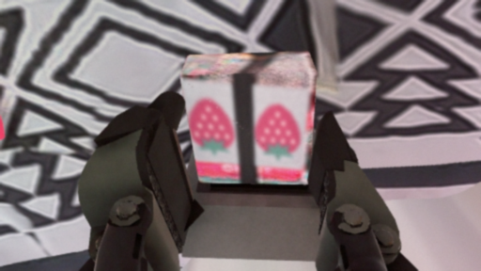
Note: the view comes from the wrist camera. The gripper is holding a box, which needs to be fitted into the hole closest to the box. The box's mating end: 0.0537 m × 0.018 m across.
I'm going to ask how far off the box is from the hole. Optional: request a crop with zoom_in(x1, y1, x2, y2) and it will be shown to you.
zoom_in(150, 40, 360, 250)
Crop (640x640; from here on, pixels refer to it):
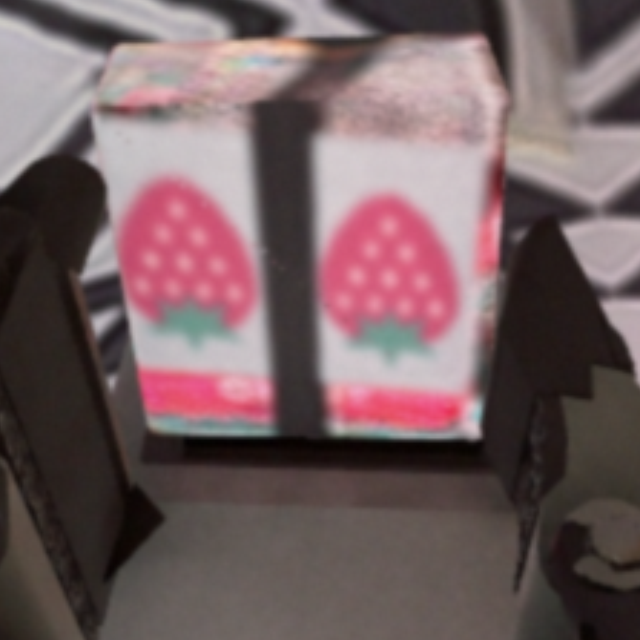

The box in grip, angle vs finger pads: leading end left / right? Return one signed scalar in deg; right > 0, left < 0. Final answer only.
-4

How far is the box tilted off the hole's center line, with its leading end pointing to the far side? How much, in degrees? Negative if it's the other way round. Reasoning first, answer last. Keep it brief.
If it were straight, the box would be seen about 54° from end-on
It's seen about 45° from end-on
Its tail end leans 54 - 45 = 9° to the near side, so its leading end points to the far side
So: 9
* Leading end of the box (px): [315, 398]
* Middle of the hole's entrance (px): [338, 426]
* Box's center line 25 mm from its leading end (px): [321, 277]
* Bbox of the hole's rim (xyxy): [170, 387, 512, 468]
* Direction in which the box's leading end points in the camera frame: [-0.01, 0.79, 0.62]
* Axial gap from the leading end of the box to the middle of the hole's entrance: 6.7 mm
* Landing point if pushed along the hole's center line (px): [314, 430]
